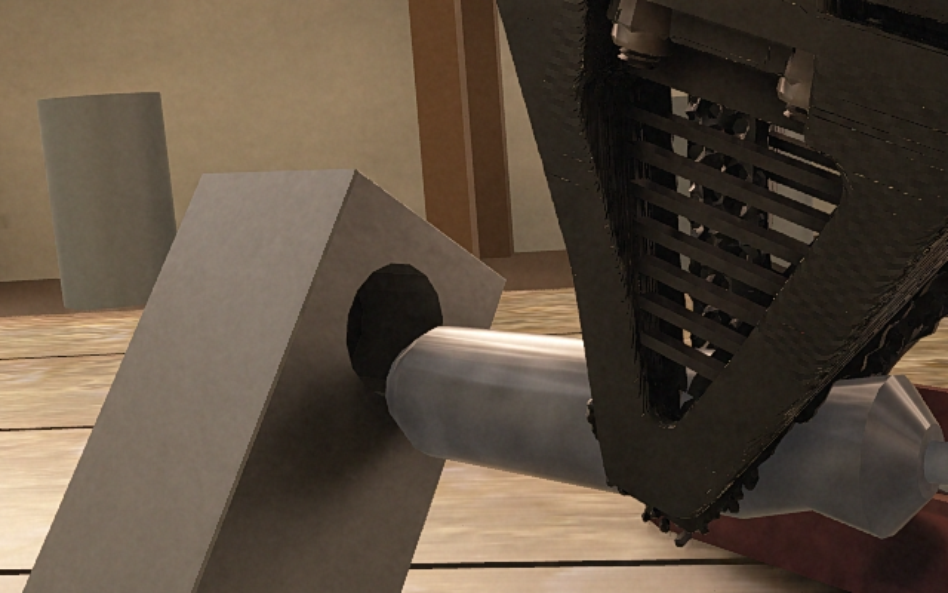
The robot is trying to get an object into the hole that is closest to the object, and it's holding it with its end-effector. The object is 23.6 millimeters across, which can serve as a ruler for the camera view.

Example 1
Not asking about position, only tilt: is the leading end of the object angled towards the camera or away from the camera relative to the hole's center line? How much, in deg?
0°

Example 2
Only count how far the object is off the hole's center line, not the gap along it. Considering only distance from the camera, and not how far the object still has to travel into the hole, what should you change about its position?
Move it closer to the camera

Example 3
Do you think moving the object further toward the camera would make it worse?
No

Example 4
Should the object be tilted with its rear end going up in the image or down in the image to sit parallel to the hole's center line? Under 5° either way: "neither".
neither

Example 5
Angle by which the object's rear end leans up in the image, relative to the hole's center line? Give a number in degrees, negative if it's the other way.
0

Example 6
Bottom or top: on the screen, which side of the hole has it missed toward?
bottom

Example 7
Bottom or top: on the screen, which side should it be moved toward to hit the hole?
top

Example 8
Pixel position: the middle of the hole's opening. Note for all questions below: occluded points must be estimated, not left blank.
(396, 329)

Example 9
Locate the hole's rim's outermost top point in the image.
(405, 263)

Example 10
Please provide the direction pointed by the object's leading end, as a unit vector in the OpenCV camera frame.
[-0.75, -0.05, 0.66]

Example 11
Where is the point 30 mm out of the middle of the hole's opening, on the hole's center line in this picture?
(520, 343)

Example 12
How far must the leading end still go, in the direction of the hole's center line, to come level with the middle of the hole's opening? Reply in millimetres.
3.0 mm

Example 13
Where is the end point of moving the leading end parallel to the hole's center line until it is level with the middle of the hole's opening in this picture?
(401, 384)

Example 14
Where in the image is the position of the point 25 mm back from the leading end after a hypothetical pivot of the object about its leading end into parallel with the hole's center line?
(515, 402)
